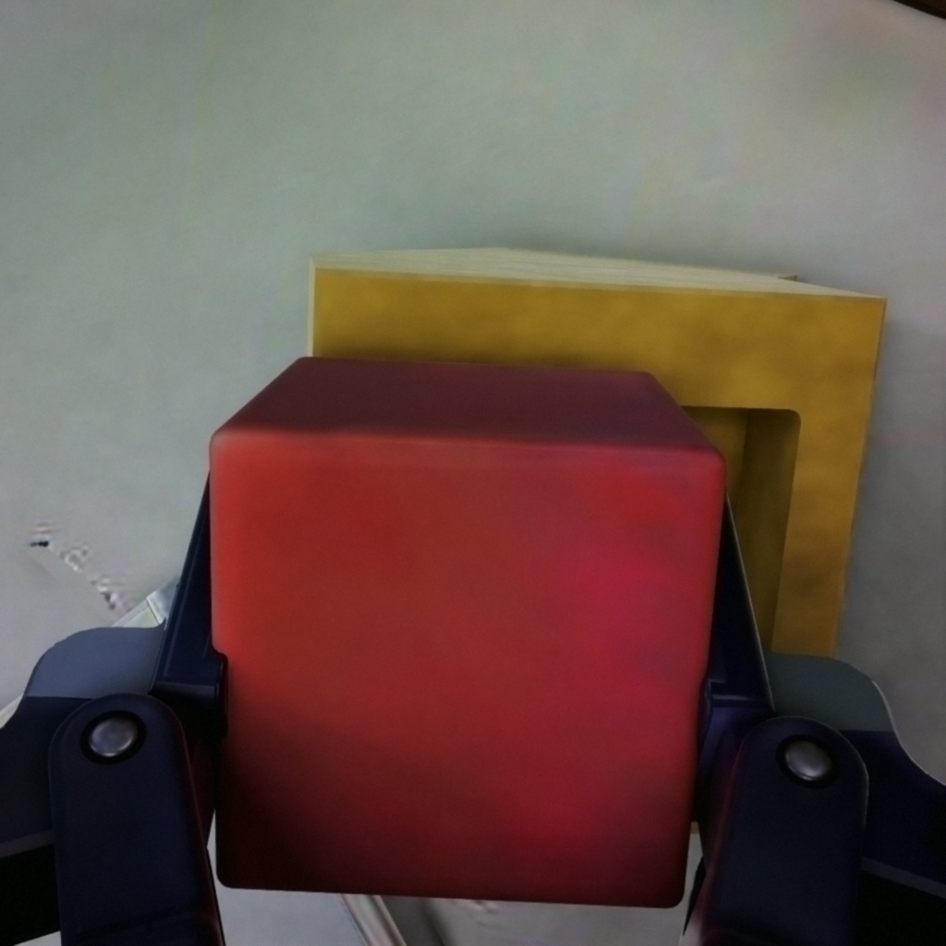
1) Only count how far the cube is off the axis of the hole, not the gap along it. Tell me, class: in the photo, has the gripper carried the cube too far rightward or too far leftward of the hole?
It has carried it too far leftward.
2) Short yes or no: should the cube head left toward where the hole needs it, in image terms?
No
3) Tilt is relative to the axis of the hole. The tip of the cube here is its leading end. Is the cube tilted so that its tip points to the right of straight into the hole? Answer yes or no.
yes
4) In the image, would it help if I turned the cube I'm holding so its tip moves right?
No
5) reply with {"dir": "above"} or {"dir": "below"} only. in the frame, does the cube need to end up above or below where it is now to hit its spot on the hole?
{"dir": "below"}
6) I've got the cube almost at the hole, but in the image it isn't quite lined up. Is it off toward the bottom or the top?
top
